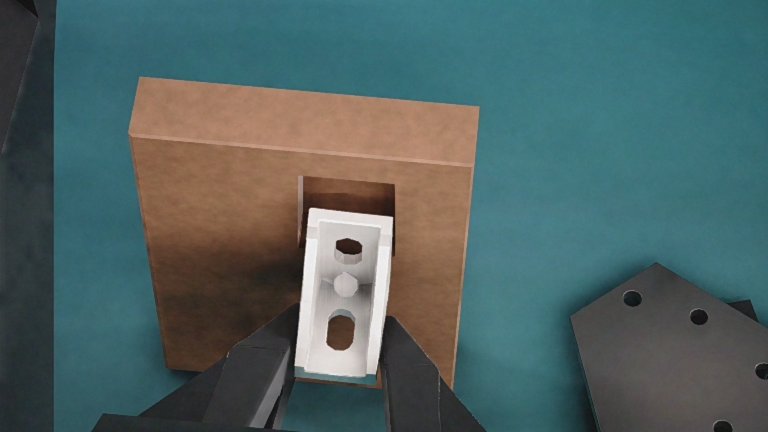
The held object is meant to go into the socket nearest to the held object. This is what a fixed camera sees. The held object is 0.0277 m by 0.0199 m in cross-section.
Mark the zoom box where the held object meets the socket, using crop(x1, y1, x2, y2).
crop(190, 160, 440, 410)
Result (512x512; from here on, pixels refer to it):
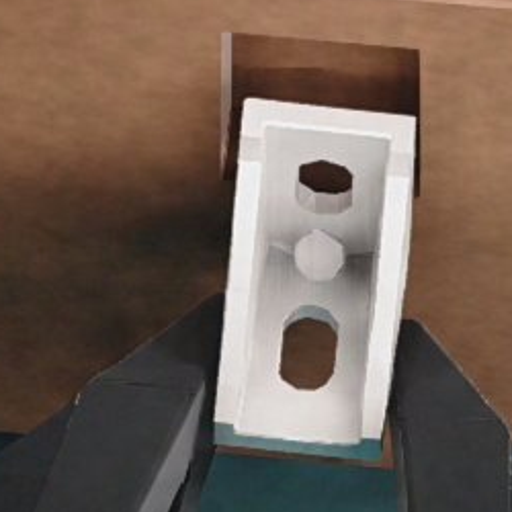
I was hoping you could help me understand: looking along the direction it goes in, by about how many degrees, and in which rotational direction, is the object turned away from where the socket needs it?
2° clockwise
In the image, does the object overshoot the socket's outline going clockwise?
Yes.
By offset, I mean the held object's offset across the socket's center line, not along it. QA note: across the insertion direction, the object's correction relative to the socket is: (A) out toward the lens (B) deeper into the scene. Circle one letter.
A
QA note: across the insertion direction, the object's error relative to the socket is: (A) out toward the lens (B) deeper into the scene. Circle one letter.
B
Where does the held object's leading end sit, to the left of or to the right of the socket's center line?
right
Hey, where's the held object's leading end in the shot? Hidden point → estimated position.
(326, 175)
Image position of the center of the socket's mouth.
(320, 116)
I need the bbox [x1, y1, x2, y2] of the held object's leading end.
[236, 97, 420, 250]
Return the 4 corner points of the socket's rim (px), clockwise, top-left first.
(215, 30), (425, 49), (419, 198), (221, 180)
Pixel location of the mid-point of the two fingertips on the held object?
(314, 342)
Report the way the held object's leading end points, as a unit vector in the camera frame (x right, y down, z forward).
[0.10, -0.83, 0.56]
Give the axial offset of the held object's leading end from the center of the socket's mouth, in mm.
6
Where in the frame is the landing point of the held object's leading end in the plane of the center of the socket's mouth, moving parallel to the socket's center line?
(331, 130)
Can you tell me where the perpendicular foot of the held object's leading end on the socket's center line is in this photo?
(314, 161)
